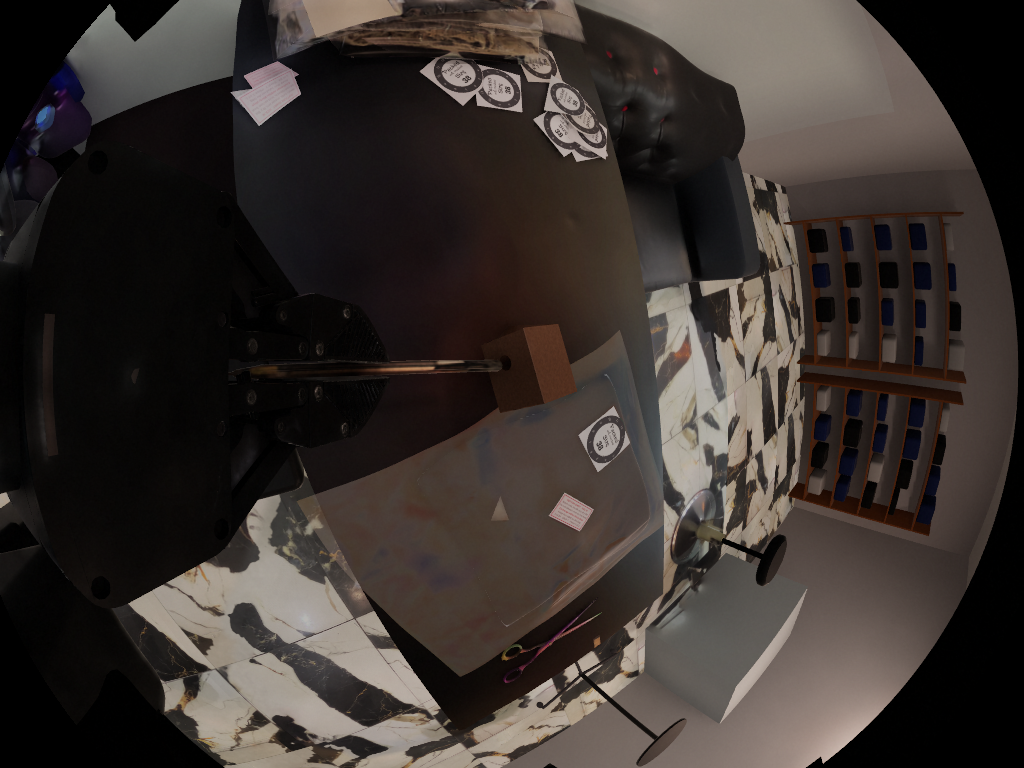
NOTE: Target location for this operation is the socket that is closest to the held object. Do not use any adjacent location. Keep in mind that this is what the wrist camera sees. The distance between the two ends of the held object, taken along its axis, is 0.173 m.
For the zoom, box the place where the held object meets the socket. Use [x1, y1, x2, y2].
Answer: [460, 320, 560, 420]
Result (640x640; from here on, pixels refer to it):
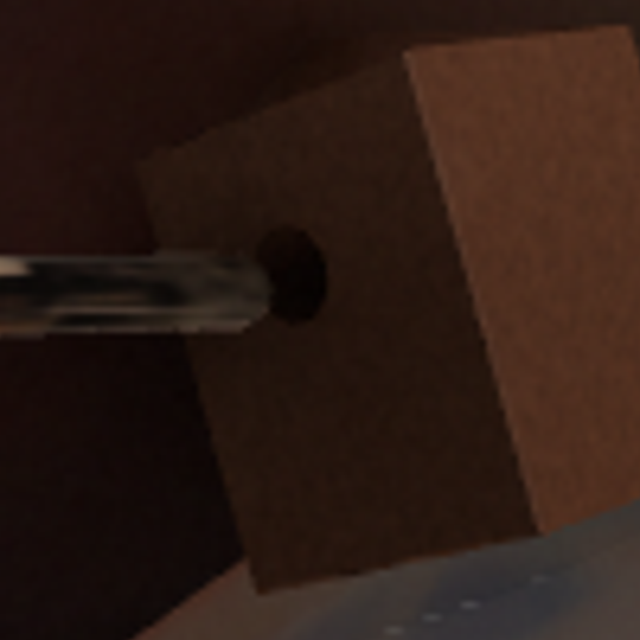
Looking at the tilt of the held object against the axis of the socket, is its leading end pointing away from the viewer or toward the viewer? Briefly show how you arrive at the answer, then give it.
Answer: If it were straight, the held object would be seen about 44° from end-on
It's seen about 51° from end-on
Its back end leans 51 - 44 = 7° away from the viewer, so its leading end points toward the viewer
So: Toward
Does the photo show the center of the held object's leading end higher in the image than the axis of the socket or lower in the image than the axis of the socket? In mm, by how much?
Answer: Lower, 0.9 mm
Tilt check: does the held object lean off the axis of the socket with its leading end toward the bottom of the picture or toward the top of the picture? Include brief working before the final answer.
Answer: Leading end at (256, 290)
20 mm back along its center line: (102, 293)
If it were straight, that would be at (122, 320)
The difference has a component of 30.0 px toward the top of the picture
At about 9.88 px/mm, that's 30.0 / 9.88 = 3.0 mm
Its back end leans asin(3.0 / 20) = 9° that way, so its leading end points toward the bottom of the picture
So: Down
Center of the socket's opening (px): (290, 274)
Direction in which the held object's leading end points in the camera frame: [0.76, -0.05, 0.65]
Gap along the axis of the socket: 8.4 mm
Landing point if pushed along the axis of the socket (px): (307, 279)
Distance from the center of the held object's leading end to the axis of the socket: 2.6 mm
